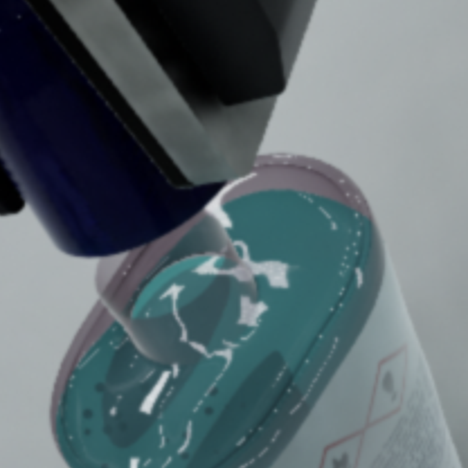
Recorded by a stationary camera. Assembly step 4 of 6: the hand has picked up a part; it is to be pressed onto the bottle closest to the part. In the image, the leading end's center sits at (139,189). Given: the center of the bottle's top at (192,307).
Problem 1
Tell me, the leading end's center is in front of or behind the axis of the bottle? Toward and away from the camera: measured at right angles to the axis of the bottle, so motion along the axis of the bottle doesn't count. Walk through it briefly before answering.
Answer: Leading end at (139,189), bottle at (192,307)
Gap along the axis ≈ 15.5 mm
Pushed straight on, it lands at (188,265)
Its miss has a component of 37.9 px away from the viewer
Scale that way ≈ 6.32 px/mm
Offset = 37.9 / 6.32 = 6.0 mm
=> behind
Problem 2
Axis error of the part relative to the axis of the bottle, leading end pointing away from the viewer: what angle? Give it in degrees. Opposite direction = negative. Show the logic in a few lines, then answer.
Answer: Leading end at (139,189)
10 mm back along its center line: (101,115)
If it were straight, that would be at (102,130)
The difference has a component of 14.4 px away from the viewer
At about 6.07 px/mm, that's 14.4 / 6.07 = 2.4 mm
Its rear end leans asin(2.4 / 10) = 14° that way, so its leading end points toward the viewer
=> -14
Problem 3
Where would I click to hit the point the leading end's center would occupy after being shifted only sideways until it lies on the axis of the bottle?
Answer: (142,233)
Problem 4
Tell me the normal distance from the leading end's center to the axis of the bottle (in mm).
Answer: 6.4
